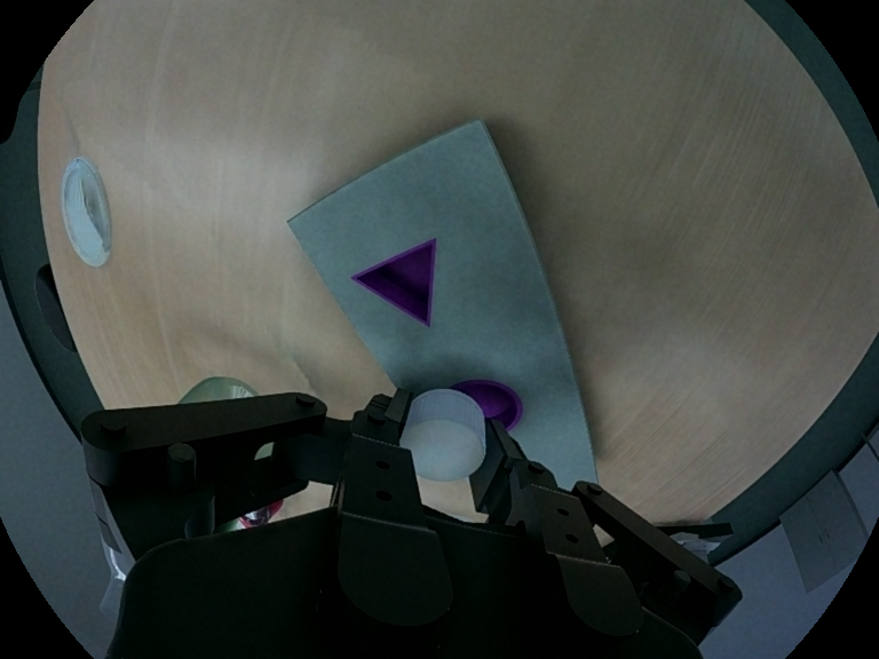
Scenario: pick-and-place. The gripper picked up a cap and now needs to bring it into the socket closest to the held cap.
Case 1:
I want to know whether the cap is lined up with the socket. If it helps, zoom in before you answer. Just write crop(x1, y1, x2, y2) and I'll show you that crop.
crop(310, 310, 530, 530)
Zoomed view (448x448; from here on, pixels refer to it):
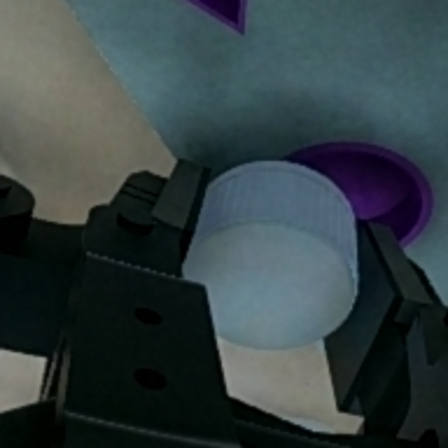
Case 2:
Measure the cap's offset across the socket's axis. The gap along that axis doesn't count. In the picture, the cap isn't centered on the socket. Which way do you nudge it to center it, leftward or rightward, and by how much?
Rightward, 13.2 mm
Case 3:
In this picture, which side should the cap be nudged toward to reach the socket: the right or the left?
It should be nudged toward the right.
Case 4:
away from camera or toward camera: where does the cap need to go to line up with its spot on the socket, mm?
away from camera, 4.4 mm
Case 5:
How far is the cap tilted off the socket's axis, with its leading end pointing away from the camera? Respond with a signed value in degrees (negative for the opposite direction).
14
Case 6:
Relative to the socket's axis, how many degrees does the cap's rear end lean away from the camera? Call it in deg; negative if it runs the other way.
-14
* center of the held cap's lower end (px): [273, 230]
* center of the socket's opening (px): [343, 208]
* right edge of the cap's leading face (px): [355, 233]
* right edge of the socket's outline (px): [421, 210]
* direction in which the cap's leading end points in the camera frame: [0.08, -0.32, 0.94]
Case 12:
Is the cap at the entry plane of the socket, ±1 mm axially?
no
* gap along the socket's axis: 10.5 mm
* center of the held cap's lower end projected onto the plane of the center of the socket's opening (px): [278, 191]
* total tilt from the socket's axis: 14°
